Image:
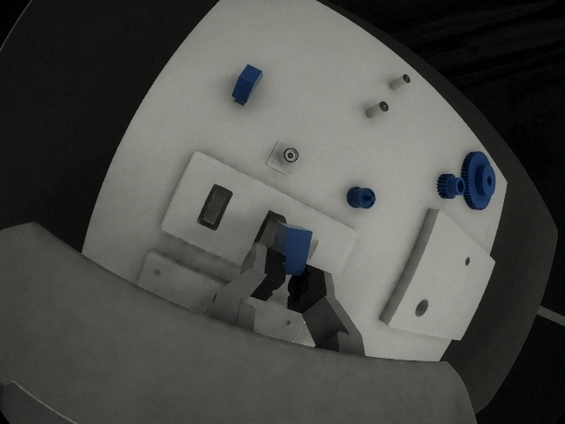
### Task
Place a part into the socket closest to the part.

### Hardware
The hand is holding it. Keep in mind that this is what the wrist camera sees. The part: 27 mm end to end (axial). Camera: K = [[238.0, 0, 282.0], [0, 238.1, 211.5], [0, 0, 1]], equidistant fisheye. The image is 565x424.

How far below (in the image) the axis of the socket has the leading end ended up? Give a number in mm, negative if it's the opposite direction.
2.6
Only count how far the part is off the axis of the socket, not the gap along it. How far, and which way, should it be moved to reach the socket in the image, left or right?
3.2 mm left
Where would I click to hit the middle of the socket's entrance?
(271, 233)
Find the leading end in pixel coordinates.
(281, 241)
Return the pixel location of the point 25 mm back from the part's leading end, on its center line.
(294, 251)
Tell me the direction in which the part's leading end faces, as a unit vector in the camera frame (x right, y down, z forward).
[-0.25, -0.08, 0.97]
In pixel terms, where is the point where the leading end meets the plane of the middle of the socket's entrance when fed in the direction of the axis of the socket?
(277, 237)
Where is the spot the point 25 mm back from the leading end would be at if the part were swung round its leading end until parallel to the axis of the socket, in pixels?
(294, 252)
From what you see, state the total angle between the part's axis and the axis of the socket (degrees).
0.9 deg
